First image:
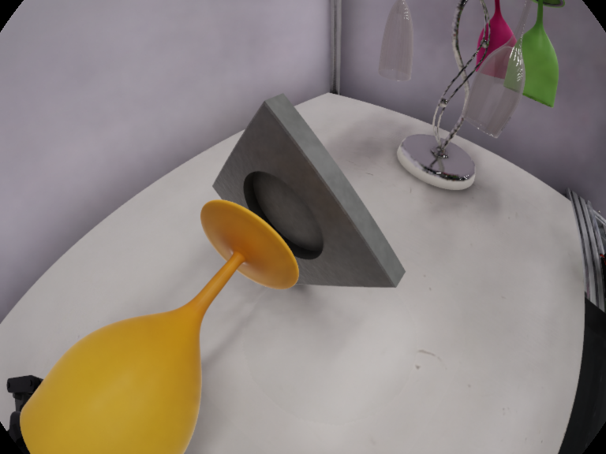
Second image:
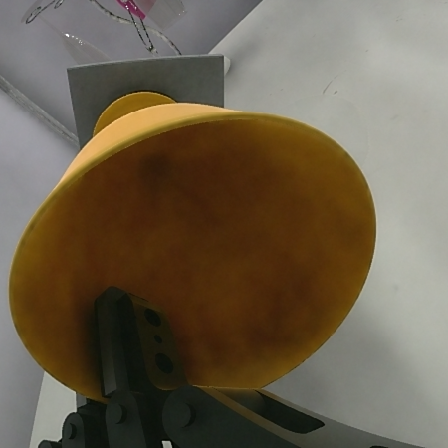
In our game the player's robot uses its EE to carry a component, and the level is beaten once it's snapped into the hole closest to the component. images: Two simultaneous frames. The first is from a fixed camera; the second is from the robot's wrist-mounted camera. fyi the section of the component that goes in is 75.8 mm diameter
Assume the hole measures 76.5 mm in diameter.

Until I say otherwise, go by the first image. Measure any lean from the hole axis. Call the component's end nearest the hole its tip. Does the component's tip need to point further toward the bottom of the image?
Yes
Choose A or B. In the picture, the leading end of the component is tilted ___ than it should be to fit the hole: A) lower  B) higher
B
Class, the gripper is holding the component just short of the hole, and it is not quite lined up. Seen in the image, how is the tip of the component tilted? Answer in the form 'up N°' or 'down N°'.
up 8°
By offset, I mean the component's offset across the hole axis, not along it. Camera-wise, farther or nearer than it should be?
Nearer
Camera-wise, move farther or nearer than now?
Farther
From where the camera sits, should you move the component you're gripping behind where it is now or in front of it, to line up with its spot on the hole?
Behind
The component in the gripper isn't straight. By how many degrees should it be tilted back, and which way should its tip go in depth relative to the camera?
10°, tip toward the camera
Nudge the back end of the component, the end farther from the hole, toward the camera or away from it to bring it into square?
Away from it
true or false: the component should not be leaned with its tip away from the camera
true
